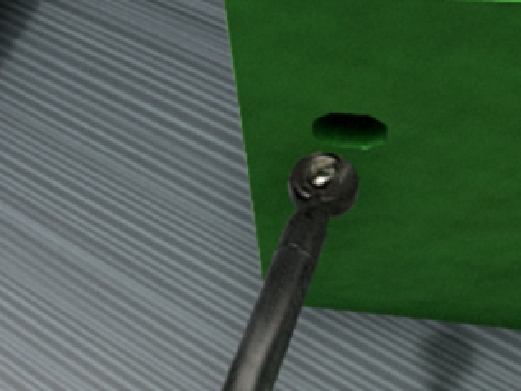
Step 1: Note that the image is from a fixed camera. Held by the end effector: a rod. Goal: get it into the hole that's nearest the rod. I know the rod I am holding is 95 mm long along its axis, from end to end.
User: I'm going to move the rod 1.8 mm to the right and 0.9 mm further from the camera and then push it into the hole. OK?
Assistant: Not yet. Swing the rod's rear end 10 degrees to the right and 3 degrees further from the camera, pivoting on its leading end. Then make that move, and push it straight in.
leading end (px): [333, 159]
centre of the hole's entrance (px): [349, 131]
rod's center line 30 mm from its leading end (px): [264, 339]
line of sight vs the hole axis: 51 degrees
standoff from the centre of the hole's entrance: 6.2 mm
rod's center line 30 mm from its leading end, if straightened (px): [306, 355]
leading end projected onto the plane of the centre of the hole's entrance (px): [337, 125]
